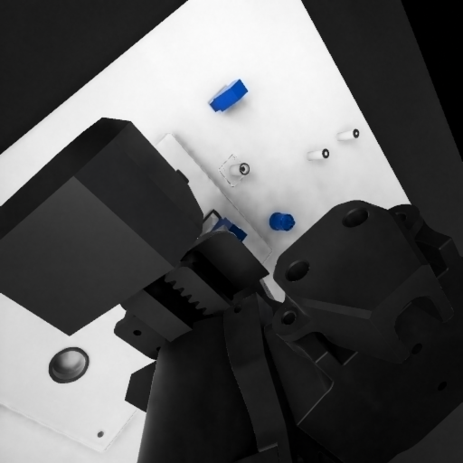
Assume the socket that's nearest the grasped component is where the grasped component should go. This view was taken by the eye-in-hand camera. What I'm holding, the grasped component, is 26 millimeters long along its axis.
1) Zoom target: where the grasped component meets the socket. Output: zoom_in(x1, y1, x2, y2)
zoom_in(150, 190, 250, 290)
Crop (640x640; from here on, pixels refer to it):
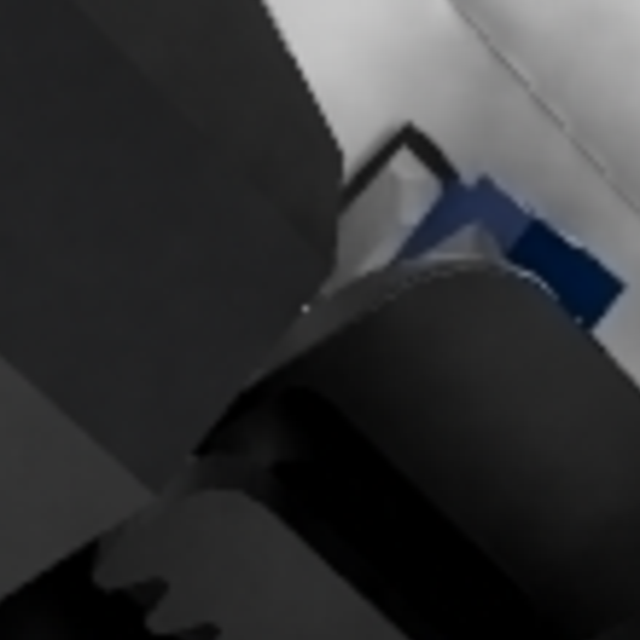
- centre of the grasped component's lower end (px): [437, 257]
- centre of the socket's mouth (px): [381, 235]
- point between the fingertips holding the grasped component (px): [480, 307]
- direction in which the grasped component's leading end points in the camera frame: [-0.33, -0.30, 0.90]
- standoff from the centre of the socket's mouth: 6.1 mm
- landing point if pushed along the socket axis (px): [411, 253]
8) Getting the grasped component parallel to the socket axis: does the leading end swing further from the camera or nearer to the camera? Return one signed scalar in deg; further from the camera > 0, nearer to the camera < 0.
-7
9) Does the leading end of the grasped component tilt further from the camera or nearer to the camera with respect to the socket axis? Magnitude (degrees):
7 degrees further
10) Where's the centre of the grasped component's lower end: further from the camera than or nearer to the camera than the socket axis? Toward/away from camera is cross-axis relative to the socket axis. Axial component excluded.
further
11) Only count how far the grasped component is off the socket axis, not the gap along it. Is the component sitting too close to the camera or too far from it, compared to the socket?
Too far
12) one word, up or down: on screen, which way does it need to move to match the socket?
up
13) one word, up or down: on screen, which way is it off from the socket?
down
